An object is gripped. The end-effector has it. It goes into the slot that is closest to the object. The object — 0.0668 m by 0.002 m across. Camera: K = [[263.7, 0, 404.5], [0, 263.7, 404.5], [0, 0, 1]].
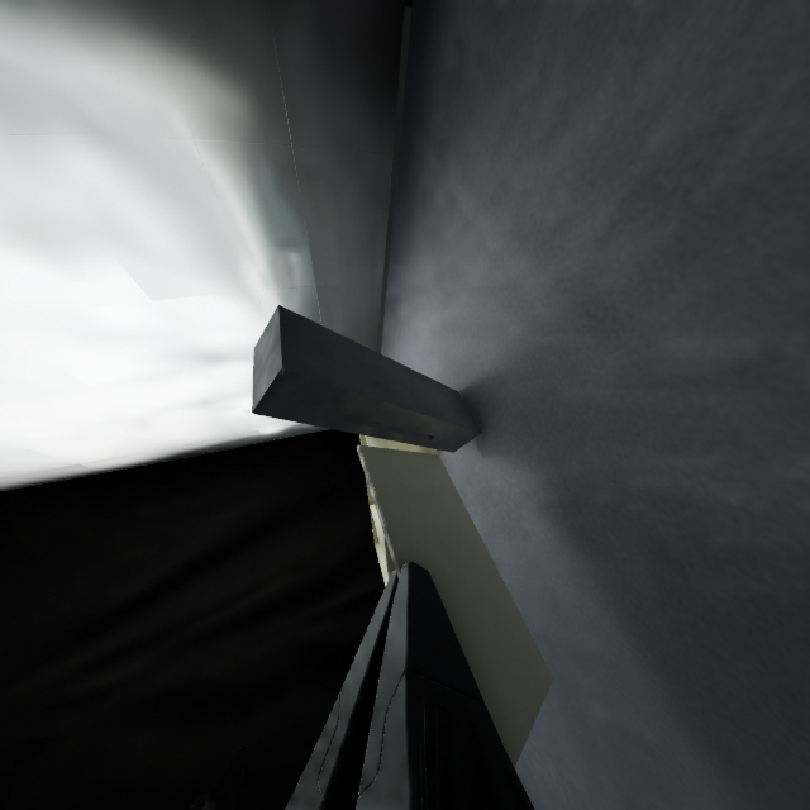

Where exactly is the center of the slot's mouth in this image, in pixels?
(395, 429)

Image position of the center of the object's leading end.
(403, 451)

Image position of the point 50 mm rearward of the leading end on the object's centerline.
(443, 542)

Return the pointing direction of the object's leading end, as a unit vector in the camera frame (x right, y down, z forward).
[-0.37, -0.75, 0.55]

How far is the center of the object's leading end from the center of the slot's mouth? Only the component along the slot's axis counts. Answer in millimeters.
11.5 mm

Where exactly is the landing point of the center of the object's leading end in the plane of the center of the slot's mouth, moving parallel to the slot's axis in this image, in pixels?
(397, 434)

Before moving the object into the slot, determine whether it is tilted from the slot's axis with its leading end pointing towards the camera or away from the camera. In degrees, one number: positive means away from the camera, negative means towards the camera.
-1

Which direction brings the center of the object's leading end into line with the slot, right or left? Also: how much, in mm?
left, 0.4 mm

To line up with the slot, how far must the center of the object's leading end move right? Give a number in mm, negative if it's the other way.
-0.4

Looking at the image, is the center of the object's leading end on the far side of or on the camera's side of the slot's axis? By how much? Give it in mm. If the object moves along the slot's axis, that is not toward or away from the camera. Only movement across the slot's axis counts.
far side, 6.3 mm

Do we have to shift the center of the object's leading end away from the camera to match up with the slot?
no

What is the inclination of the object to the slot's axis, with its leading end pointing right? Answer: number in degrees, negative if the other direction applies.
-4

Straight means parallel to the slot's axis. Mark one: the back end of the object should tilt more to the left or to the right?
left
